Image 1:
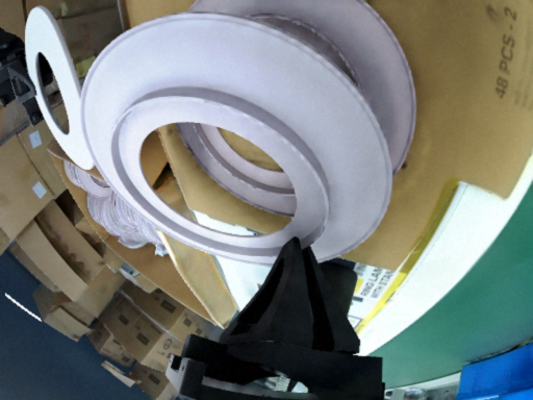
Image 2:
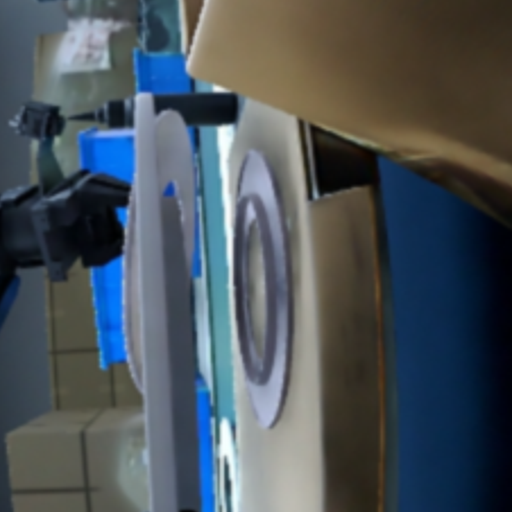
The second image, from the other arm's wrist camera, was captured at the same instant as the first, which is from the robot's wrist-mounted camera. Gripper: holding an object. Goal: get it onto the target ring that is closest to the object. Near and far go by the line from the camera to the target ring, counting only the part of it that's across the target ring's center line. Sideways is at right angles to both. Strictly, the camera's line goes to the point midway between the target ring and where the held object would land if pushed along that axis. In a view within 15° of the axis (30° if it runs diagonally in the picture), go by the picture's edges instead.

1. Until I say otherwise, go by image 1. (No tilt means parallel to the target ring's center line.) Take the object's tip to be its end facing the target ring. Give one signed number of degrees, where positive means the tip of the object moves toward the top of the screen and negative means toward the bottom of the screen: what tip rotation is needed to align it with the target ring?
-15
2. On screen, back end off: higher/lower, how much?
Lower, 15°
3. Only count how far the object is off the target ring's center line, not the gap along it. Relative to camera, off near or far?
Far
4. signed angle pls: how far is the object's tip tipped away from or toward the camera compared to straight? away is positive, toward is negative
+2°
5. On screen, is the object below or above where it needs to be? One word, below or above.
below
